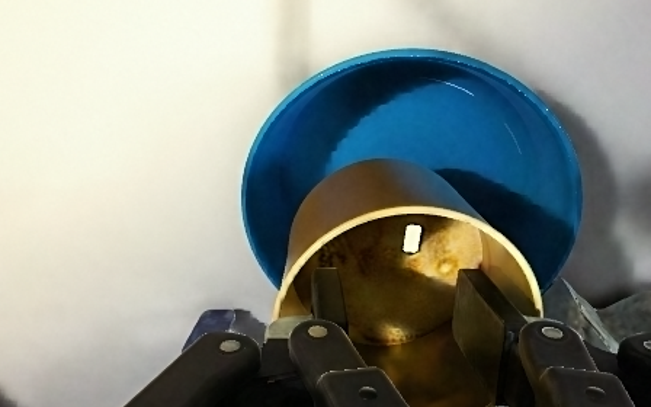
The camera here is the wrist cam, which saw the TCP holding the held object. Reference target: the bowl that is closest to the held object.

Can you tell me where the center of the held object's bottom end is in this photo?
(380, 247)
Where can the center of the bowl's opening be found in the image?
(402, 218)
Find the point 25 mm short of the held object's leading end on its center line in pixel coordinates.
(390, 281)
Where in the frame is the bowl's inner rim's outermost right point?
(572, 226)
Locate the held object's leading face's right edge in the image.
(473, 246)
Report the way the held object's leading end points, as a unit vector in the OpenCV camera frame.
[0.01, -0.37, 0.93]
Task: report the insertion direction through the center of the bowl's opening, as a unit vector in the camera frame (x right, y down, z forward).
[0.17, -0.47, 0.86]
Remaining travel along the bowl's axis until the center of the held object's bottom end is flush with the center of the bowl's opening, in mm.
6.9 mm
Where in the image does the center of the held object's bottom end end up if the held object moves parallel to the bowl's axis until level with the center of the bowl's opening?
(380, 237)
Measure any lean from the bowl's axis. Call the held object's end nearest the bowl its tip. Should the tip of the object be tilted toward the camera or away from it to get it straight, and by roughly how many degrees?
Toward the camera, 6.8°
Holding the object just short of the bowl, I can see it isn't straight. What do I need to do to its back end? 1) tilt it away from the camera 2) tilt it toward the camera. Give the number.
1
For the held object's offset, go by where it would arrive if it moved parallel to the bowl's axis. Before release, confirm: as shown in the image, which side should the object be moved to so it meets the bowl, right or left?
Right
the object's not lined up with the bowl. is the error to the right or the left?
to the left
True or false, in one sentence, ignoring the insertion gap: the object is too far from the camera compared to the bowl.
True, it is too far from the camera.
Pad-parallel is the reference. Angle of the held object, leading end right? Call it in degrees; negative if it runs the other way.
1.5
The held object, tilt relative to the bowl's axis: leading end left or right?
Left
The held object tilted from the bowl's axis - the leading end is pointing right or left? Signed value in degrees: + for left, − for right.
9.2
